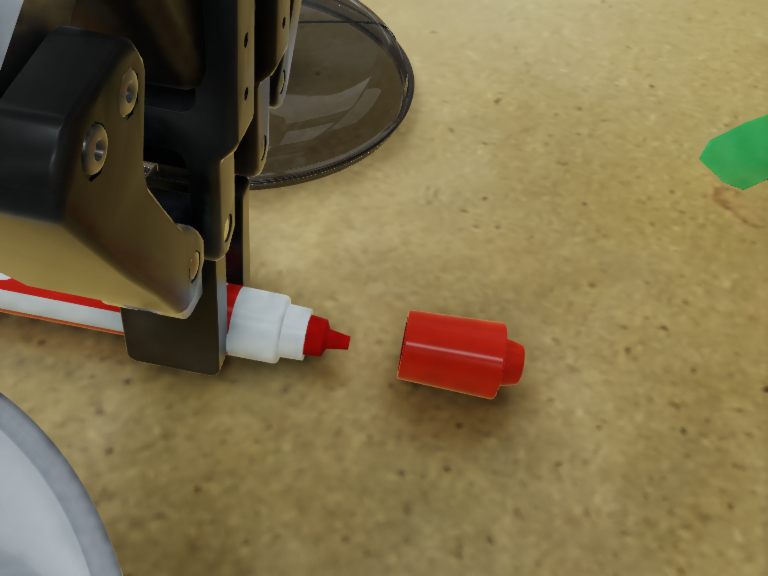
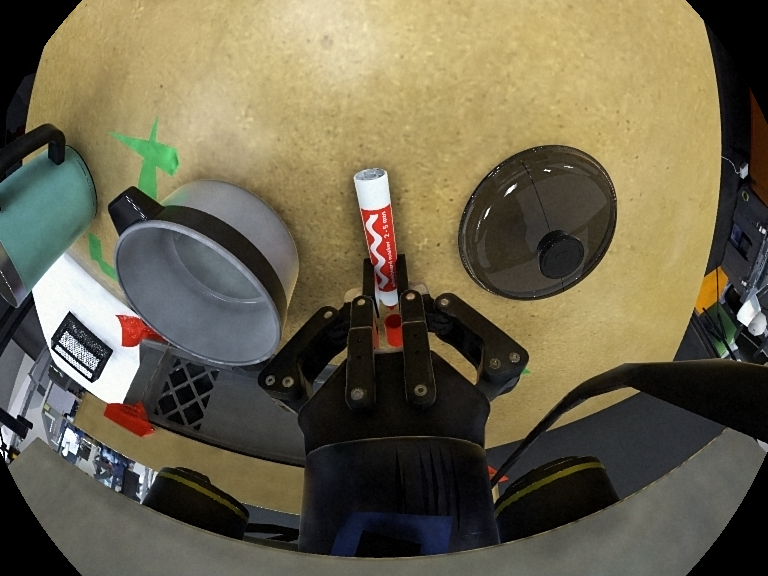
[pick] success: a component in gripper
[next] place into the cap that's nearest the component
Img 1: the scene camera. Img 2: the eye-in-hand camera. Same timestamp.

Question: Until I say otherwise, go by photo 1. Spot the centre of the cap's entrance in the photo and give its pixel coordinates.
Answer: [402, 343]
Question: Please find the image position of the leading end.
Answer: [349, 343]
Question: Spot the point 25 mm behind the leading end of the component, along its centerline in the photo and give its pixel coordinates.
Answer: [245, 322]
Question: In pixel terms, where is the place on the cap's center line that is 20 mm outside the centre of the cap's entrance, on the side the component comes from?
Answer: [318, 328]
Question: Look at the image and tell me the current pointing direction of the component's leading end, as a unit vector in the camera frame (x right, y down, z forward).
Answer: [0.98, 0.19, 0.00]
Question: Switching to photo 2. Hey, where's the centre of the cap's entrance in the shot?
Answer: [394, 321]
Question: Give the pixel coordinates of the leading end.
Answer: [391, 308]
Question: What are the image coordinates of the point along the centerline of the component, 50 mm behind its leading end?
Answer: [383, 257]
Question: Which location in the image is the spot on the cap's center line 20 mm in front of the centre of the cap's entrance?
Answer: [391, 304]
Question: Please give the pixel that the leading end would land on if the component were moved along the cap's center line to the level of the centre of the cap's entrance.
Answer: [393, 319]
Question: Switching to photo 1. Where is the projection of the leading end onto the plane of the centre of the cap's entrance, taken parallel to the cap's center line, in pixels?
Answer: [401, 352]
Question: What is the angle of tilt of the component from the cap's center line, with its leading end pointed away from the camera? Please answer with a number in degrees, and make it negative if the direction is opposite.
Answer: 1
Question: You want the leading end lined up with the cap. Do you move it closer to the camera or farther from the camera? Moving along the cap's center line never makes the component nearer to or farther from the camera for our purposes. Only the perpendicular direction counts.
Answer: closer
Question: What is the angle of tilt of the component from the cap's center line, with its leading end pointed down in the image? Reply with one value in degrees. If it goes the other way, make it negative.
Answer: 1
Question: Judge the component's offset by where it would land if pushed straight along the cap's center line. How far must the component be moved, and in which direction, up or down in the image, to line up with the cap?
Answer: 2 mm up
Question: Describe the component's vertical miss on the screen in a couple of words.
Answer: Too far down
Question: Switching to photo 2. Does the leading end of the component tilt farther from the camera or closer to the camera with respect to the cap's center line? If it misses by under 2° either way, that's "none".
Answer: none
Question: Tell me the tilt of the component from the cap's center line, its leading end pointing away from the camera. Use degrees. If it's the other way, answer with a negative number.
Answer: 1
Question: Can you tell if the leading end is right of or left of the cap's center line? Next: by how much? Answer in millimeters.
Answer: 0 mm
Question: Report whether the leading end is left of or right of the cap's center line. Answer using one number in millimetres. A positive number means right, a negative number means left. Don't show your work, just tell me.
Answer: 0
